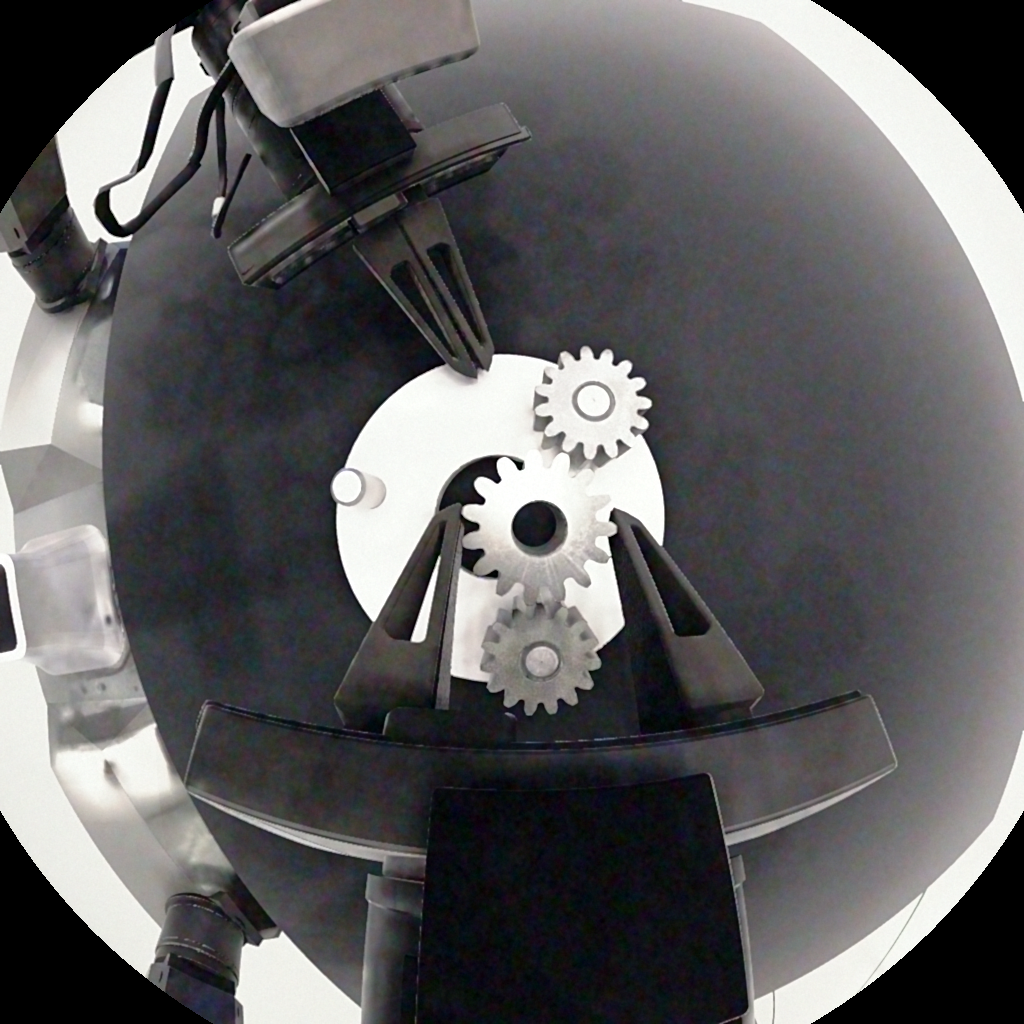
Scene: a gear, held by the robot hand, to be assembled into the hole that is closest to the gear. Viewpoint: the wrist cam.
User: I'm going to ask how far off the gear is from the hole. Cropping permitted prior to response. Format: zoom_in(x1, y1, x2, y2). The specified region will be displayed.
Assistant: zoom_in(360, 330, 730, 700)
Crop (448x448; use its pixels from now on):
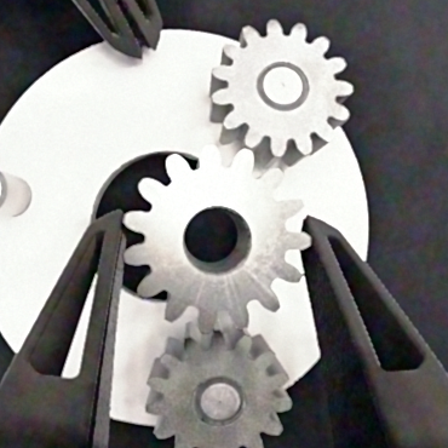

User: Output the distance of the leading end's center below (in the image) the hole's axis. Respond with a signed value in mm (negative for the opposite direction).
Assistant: 3.0

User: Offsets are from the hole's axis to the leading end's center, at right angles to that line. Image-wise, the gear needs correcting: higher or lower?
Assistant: Higher

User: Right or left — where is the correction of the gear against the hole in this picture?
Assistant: Left

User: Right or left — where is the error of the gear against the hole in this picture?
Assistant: Right

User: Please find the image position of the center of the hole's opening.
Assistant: (165, 226)

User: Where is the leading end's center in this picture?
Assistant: (210, 235)

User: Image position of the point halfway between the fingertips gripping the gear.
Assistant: (214, 222)

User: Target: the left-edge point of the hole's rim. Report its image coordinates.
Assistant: (89, 226)

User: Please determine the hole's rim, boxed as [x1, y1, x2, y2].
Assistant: [90, 150, 242, 302]

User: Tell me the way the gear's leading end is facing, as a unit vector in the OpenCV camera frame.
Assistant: [-0.01, -0.01, 1.00]

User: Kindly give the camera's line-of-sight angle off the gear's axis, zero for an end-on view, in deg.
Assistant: 4

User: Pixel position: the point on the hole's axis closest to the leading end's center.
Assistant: (158, 224)

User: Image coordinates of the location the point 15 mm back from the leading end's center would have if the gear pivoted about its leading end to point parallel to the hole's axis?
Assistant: (212, 234)

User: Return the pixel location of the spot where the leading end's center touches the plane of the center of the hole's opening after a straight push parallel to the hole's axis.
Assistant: (207, 235)

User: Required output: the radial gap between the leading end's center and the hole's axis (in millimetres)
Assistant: 14.3
